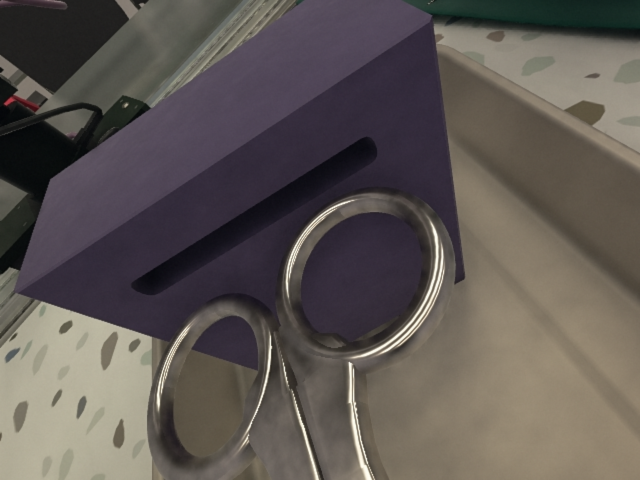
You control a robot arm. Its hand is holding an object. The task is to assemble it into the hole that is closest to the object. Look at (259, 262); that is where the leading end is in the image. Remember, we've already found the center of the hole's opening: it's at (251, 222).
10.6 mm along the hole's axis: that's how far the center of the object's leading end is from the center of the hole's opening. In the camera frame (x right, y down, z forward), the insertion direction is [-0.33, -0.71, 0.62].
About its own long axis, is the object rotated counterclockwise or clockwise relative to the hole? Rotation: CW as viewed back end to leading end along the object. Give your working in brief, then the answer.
Across its leading end, its midline runs from (182, 325) to (345, 192)
Matched to the hole, that would run from (172, 321) to (351, 200)
So it's rolled about 7° counterclockwise
=> counterclockwise
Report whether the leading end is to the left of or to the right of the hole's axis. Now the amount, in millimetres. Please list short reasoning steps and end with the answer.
Leading end at (259, 262), hole at (251, 222)
Gap along the axis ≈ 10.6 mm
Pushed straight in, it lands at (248, 222)
Its miss has a component of 2.3 px left
Scale that way ≈ 5.05 px/mm
Offset = 2.3 / 5.05 = 0.5 mm
=> left, 0.5 mm
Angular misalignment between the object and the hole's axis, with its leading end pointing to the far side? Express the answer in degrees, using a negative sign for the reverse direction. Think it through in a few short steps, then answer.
If it were straight, the object would be seen about 51° from end-on
It's seen about 44° from end-on
Its back end leans 51 - 44 = 7° to the near side, so its leading end points to the far side
=> 7
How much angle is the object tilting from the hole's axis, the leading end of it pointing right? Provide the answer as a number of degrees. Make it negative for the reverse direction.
-2
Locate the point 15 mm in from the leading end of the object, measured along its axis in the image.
(281, 329)
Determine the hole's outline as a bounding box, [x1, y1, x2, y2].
[125, 132, 380, 297]
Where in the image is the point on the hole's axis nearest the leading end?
(262, 262)
